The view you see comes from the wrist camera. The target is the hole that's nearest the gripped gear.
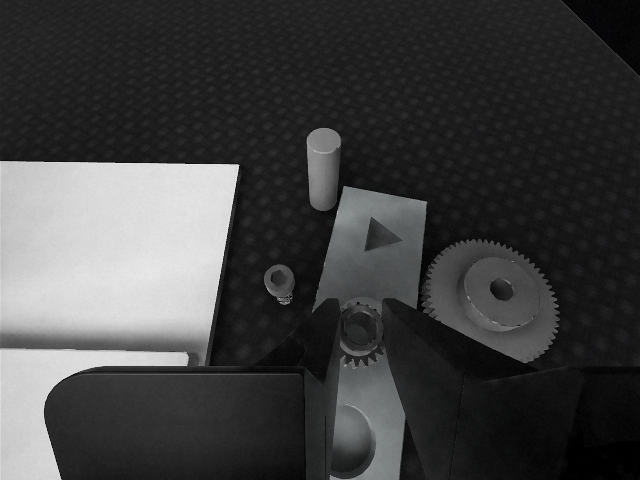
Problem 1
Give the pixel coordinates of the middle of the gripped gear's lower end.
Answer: (354, 337)
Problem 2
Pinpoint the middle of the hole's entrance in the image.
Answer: (364, 323)
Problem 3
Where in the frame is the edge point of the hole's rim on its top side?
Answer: (362, 296)
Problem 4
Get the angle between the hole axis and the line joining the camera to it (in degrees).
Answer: 15
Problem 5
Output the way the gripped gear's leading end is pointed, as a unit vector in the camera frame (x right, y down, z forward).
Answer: [-0.01, 0.44, 0.90]
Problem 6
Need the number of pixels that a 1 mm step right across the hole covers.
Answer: 2.3
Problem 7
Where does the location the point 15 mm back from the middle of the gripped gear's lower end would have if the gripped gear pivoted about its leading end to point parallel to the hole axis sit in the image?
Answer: (358, 329)
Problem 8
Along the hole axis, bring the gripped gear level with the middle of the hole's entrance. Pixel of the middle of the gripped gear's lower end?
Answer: (351, 343)
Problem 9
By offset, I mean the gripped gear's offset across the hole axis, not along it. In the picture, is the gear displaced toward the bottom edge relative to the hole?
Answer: Yes
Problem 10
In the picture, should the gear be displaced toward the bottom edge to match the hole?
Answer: No
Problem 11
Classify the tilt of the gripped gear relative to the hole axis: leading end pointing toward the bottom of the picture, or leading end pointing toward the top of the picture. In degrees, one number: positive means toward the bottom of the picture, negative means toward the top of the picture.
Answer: -1
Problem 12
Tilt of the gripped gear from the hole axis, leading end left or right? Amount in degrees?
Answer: 1° left
